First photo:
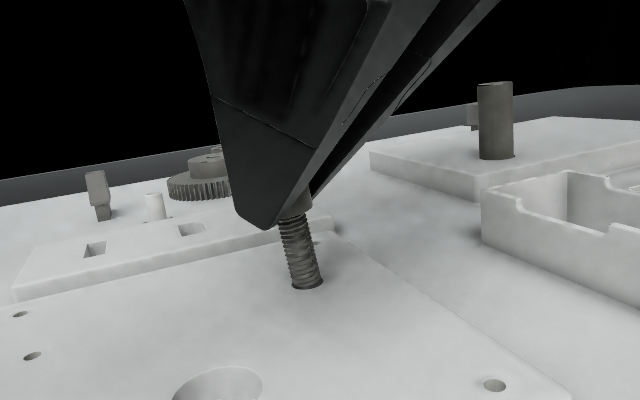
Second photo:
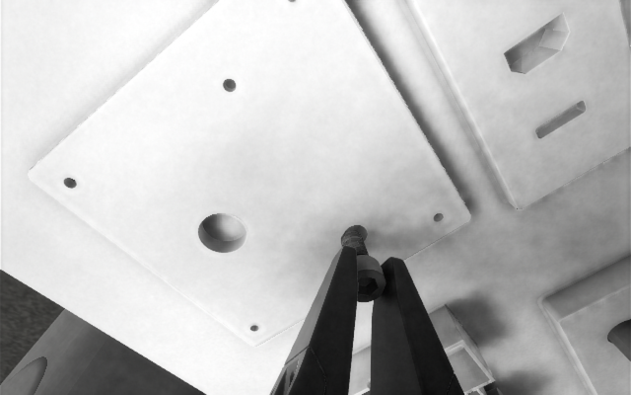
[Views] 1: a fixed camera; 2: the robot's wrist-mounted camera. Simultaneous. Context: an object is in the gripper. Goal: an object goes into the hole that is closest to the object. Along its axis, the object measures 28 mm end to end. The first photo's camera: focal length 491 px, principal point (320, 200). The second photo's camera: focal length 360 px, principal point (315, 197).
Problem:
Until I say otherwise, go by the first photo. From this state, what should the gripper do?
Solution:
Tilt the object's back end 6° right, pivoting on its leading end. Shift the object 2.0 mm to the far side. Then slide it straight in.
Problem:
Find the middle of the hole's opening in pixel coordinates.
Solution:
(307, 282)
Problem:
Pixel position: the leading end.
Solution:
(306, 280)
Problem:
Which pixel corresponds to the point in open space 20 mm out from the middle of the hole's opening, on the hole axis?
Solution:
(298, 214)
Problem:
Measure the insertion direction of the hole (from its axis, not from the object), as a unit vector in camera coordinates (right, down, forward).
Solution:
[0.12, 0.96, 0.25]
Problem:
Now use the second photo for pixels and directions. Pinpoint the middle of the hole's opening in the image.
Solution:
(355, 235)
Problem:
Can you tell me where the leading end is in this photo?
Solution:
(351, 239)
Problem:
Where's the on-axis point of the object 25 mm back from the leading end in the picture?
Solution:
(363, 279)
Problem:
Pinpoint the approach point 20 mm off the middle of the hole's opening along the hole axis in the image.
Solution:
(366, 270)
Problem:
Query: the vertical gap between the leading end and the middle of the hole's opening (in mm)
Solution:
1.5 mm
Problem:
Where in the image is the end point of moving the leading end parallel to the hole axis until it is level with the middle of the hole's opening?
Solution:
(350, 236)
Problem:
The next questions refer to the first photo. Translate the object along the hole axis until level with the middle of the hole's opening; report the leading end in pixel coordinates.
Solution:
(307, 285)
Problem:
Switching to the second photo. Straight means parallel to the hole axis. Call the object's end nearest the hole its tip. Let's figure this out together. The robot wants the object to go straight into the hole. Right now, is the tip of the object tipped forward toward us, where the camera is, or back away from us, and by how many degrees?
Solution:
Back away from us, 6 degrees.
